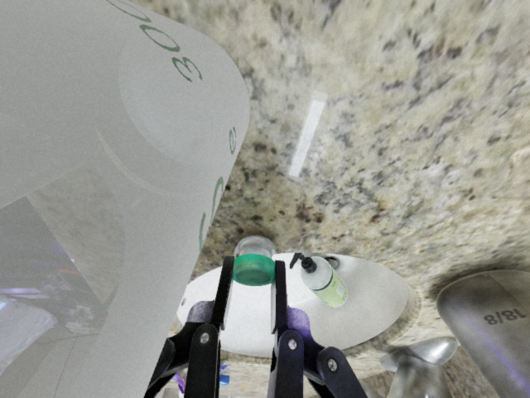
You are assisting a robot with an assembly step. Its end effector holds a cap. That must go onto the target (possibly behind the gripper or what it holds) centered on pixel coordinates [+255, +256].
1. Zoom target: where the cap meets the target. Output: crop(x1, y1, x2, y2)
crop(190, 200, 290, 300)
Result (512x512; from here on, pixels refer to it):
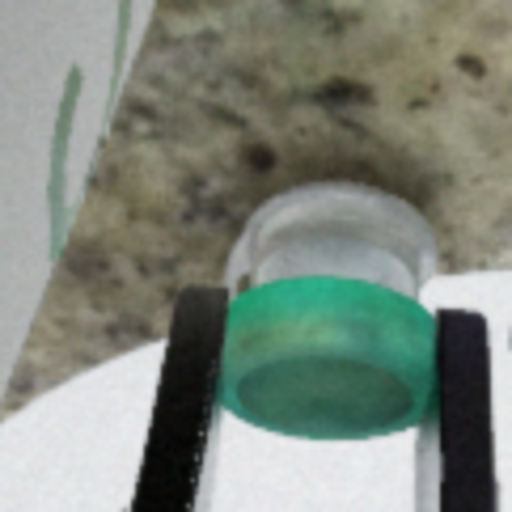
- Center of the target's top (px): (335, 288)
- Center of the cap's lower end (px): (330, 332)
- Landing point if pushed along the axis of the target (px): (337, 259)
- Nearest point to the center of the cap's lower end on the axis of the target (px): (328, 361)
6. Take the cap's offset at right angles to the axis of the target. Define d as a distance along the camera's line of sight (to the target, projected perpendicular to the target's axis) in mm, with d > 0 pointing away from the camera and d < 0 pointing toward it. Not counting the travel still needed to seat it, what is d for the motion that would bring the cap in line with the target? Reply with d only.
7.3
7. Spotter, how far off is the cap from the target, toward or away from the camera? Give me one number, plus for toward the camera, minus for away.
+7.3 mm
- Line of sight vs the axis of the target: 54°
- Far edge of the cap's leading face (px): (325, 380)
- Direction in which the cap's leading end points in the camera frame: [0.03, -0.68, 0.73]
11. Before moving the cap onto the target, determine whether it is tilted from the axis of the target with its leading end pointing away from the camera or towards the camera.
Towards
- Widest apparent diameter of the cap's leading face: 221 px
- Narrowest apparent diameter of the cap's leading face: 105 px
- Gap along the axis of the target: 12.4 mm
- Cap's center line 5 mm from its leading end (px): (327, 367)
